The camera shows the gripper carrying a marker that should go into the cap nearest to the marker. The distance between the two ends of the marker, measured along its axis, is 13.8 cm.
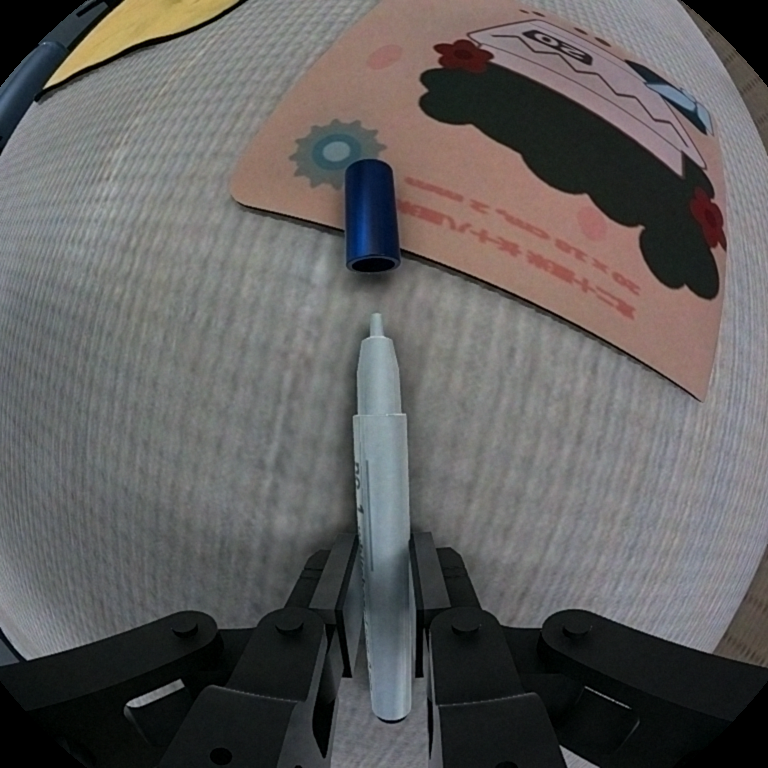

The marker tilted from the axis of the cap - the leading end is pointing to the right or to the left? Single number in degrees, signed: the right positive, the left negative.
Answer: 1.1
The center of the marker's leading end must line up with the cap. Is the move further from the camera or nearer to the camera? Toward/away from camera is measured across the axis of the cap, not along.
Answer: nearer
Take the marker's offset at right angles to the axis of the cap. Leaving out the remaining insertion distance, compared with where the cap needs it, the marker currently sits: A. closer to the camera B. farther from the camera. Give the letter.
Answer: B
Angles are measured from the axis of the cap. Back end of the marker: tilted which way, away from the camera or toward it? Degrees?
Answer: Toward the camera, 4.5°
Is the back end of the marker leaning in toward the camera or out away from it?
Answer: toward
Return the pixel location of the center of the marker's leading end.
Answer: (376, 314)
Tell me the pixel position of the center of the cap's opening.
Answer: (373, 265)
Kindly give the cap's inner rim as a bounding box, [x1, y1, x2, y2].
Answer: [351, 257, 394, 272]
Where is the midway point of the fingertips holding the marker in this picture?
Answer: (385, 573)
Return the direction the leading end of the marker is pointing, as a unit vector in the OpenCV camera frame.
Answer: [-0.04, -1.00, 0.07]
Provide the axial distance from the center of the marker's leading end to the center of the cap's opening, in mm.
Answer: 13.1 mm
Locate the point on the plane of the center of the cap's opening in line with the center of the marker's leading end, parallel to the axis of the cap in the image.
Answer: (373, 268)
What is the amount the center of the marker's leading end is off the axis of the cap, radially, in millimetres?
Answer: 2.3 mm
